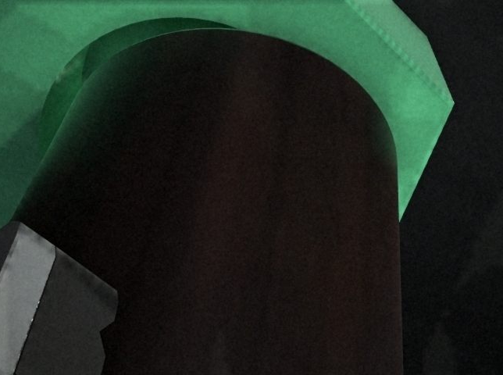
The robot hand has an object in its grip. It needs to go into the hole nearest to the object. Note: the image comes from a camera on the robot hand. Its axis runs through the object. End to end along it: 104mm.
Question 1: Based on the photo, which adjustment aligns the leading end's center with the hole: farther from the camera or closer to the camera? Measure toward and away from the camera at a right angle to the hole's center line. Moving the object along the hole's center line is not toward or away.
Farther

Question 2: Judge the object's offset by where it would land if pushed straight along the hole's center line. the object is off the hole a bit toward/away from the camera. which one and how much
toward, 12.2 mm

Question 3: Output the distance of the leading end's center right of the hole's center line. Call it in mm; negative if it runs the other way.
11.1

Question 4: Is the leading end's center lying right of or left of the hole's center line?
Right

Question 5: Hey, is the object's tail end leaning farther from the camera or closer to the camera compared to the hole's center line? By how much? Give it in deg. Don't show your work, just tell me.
14 degrees farther
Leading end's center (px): x=226, y=167
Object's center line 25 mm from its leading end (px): x=208, y=246
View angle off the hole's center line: 34 degrees
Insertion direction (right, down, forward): [0.12, -0.55, 0.83]
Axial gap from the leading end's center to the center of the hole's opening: 14.0 mm
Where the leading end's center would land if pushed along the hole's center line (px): x=233, y=140
